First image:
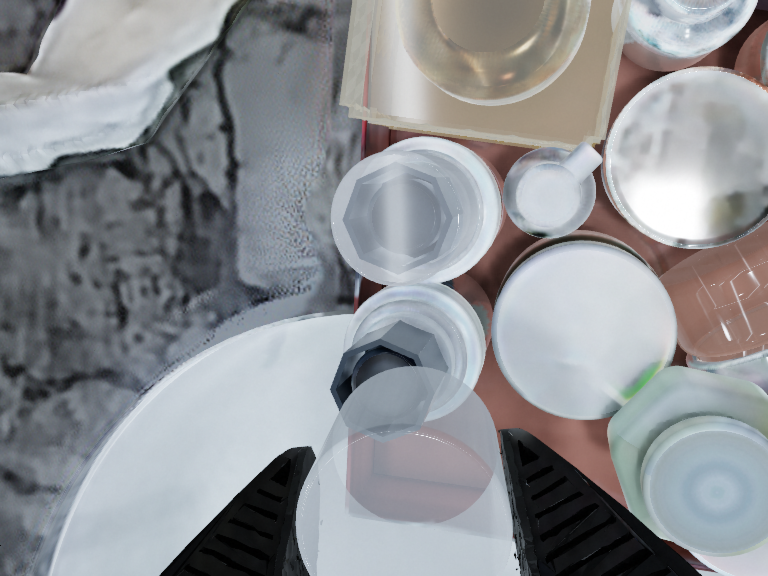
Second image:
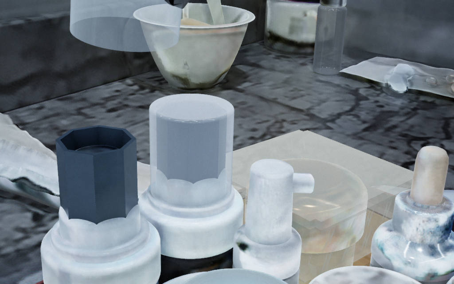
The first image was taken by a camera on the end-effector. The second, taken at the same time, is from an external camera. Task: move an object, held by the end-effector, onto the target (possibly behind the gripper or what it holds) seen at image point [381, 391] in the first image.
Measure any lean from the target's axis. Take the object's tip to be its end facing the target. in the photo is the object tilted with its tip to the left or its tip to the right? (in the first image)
left

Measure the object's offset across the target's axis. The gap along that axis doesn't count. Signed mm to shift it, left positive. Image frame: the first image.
14.9 mm

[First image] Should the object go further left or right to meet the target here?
left

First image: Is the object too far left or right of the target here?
right
